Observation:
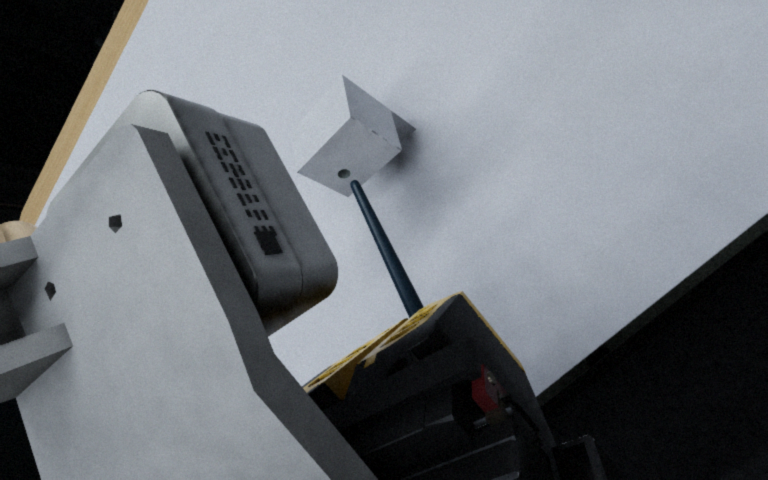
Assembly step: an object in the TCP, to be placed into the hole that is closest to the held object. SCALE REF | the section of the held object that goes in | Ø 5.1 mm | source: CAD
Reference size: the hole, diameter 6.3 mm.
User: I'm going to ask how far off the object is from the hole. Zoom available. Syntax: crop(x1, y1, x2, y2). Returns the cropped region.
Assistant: crop(300, 140, 400, 240)
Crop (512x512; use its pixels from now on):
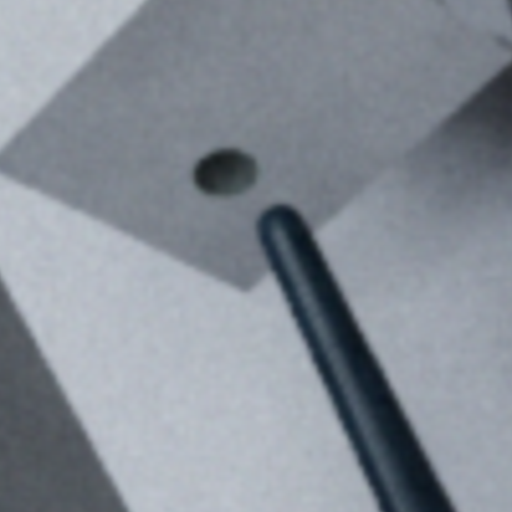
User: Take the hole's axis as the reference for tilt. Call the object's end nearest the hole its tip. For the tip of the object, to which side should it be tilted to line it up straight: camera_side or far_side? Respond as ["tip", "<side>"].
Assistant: ["tip", "far_side"]
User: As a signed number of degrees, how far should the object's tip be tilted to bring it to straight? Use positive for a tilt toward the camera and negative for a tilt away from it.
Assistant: -12°
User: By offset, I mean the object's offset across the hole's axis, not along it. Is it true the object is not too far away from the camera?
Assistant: Yes
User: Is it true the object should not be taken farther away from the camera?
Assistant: No
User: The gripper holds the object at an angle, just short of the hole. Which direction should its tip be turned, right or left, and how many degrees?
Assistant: Right, 14 degrees
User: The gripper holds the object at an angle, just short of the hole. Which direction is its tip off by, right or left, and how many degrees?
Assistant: Left, 14 degrees
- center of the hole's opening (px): [226, 173]
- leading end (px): [272, 211]
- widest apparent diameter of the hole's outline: 66 px
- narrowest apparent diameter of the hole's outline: 47 px
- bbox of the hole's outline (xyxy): [193, 149, 258, 196]
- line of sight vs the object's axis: 60 degrees
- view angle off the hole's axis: 45 degrees
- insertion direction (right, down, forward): [-0.17, -0.81, 0.57]
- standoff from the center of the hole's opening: 9.2 mm
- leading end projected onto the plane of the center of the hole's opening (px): [259, 139]
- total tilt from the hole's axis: 18 degrees
